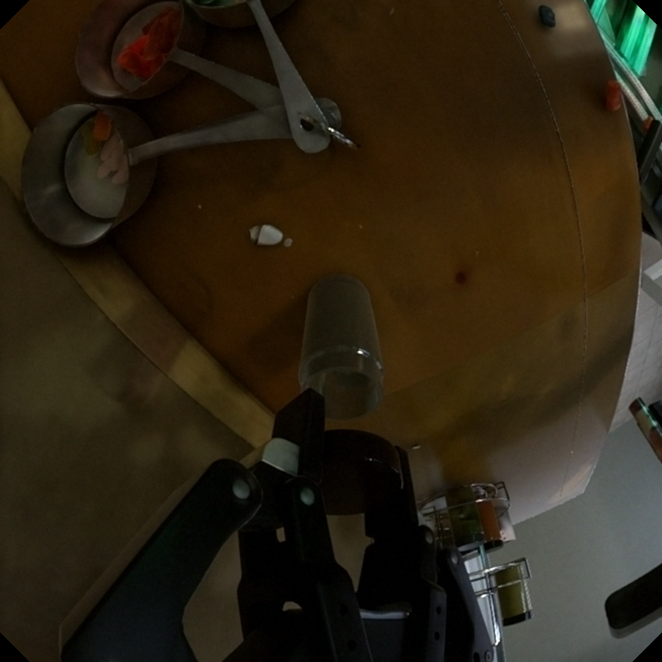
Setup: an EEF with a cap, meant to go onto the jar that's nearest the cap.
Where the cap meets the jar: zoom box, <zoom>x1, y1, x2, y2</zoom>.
<zoom>210, 290, 430, 510</zoom>
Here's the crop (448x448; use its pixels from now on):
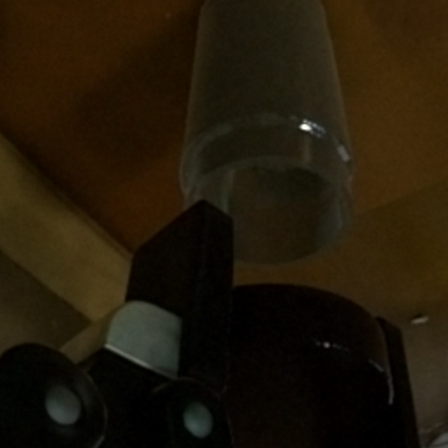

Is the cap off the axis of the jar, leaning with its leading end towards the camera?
No

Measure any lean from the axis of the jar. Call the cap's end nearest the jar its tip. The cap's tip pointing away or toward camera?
away

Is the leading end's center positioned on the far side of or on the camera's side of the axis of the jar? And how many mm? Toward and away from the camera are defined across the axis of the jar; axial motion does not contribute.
0 mm

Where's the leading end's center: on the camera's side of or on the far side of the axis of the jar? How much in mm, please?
0 mm

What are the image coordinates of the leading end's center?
(268, 356)

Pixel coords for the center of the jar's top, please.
(268, 218)

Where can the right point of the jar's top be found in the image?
(354, 214)

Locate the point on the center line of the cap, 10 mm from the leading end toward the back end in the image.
(268, 400)

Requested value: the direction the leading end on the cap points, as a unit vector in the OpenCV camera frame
[0.01, -0.51, 0.86]

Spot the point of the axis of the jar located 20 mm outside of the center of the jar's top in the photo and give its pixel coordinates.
(270, 290)

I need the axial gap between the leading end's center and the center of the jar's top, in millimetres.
35 mm

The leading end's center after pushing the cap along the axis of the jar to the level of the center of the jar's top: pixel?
(265, 219)

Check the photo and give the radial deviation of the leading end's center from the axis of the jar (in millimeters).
1 mm
